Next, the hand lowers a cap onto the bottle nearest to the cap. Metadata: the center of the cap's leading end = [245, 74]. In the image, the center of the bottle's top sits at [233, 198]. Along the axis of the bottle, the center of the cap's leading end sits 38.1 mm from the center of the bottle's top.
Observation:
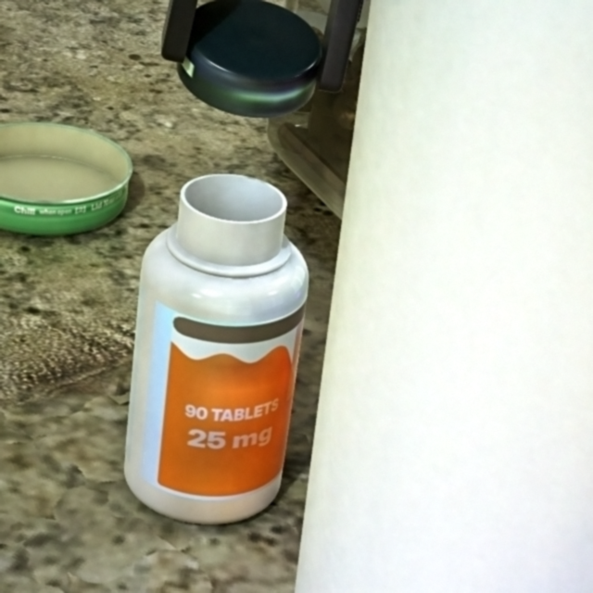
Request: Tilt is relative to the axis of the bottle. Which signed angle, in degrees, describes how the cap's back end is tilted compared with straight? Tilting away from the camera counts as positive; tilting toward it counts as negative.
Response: -13°
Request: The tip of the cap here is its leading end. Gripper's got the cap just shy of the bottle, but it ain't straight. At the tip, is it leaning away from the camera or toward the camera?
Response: Away
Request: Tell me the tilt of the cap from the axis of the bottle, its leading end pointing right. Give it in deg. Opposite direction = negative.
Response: -4
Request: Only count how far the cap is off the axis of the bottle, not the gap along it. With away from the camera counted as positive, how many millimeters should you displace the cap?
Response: -3.2 mm
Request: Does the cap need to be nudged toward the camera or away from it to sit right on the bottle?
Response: Toward it
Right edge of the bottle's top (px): [287, 204]
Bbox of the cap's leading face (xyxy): [176, 33, 314, 118]
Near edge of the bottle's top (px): [231, 223]
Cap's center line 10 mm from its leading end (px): [251, 46]
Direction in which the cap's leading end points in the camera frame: [-0.19, 0.72, 0.67]
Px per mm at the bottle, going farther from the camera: 1.5
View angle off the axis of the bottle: 63°
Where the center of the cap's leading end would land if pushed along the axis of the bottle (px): [232, 193]
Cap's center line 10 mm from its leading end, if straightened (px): [249, 42]
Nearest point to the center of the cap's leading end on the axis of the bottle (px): [247, 79]
